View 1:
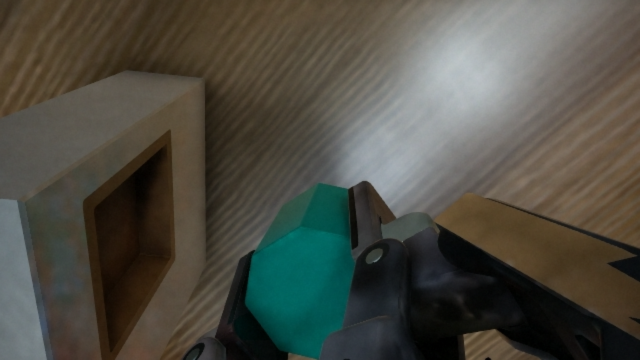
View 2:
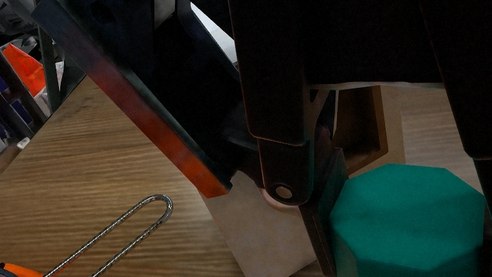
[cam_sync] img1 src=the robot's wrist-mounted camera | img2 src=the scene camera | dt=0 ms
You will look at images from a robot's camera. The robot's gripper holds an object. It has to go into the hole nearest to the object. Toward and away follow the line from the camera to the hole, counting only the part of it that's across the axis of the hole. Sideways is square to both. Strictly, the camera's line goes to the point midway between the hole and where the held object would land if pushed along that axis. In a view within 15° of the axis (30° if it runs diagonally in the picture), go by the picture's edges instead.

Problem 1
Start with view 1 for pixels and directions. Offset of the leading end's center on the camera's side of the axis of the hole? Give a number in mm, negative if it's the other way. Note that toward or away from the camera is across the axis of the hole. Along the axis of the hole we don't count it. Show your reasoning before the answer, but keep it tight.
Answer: View 1: leading end at (265, 250), hole at (141, 238)
View 2: leading end at (371, 220), hole at (329, 132)
Let g be the gap along the axis, d the offset away from view 1's camera, and s the offset downward in view 1
s ≈ -0.2 mm
In view 1 it looks 35.5 mm out along the axis: 0.94 g + 0.35 d = 35.5
In view 2 it looks 13.1 mm across the axis (down is positive): 0.86 d + 0.5 s = 13.1
Solving: g = 32.1 mm, d = 15.3 mm
=> -15.3
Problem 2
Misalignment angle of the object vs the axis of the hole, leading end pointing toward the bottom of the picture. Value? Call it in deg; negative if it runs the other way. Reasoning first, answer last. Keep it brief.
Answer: Leading end at (265, 250)
20 mm back along its center line: (329, 264)
If it were straight, that would be at (330, 256)
The difference has a component of 7.9 px toward the bottom of the picture
At about 3.34 px/mm, that's 7.9 / 3.34 = 2.4 mm
Its back end leans asin(2.4 / 20) = 7° that way, so its leading end points toward the top of the picture
=> -7
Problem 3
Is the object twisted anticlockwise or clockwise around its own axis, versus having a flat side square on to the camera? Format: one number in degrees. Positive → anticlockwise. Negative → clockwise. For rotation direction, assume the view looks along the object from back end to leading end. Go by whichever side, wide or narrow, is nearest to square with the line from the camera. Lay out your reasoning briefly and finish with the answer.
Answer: Across its leading end, its midline runs from (260, 276) to (269, 222)
Square to the camera, that would run from (257, 280) to (272, 220)
So it's rolled about 27° anticlockwise
=> 27
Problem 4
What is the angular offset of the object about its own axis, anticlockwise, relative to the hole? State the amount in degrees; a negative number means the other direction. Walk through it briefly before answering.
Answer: Across its leading end, its midline runs from (260, 276) to (269, 222)
Matched to the hole, that would run from (261, 274) to (268, 223)
So it's rolled about 6° clockwise
=> -6
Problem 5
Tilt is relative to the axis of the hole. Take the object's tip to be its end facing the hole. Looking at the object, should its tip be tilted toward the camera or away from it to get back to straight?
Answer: toward
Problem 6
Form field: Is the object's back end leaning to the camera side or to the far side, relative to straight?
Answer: The back end leans 2° to the camera side.
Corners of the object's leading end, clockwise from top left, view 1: (282, 201), (274, 249), (242, 312), (252, 251)
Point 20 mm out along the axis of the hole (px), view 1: (214, 245)
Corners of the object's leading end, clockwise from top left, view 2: (337, 182), (392, 160), (399, 253), (351, 274)
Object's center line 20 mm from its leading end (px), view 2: (410, 264)
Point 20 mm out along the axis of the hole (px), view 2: (363, 160)
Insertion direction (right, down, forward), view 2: [-0.39, -0.48, 0.79]
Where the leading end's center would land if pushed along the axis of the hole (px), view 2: (318, 167)
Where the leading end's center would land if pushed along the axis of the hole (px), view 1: (160, 239)
